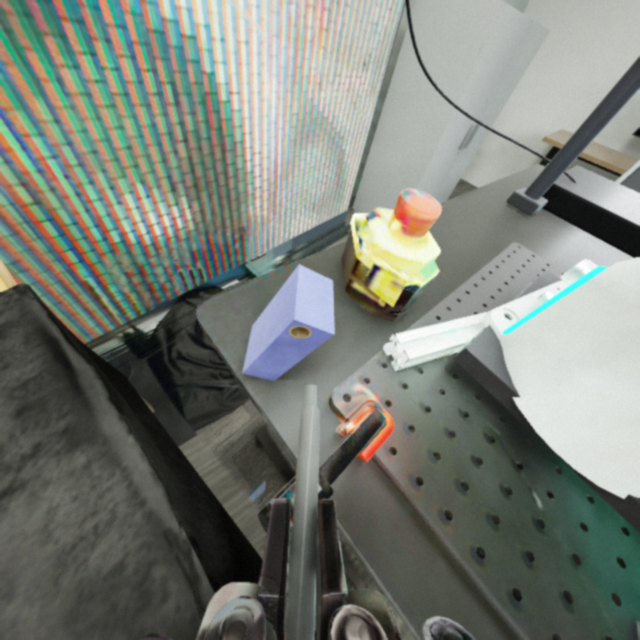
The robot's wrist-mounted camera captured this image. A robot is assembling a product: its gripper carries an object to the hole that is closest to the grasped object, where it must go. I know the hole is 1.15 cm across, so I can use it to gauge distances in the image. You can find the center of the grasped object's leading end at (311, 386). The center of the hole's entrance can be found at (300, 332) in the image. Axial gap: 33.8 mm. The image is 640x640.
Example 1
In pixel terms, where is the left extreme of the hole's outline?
(290, 331)

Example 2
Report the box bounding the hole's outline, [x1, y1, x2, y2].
[290, 327, 309, 337]

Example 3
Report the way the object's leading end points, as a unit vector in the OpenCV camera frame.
[0.03, -0.80, 0.60]

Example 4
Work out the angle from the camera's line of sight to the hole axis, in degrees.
57°

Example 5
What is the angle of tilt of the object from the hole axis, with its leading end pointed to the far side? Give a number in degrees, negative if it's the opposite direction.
0

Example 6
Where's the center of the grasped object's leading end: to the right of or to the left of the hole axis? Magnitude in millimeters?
right, 8.0 mm

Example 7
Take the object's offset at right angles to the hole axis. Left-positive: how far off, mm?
-8.0 mm

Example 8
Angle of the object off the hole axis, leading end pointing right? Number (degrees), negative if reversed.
1
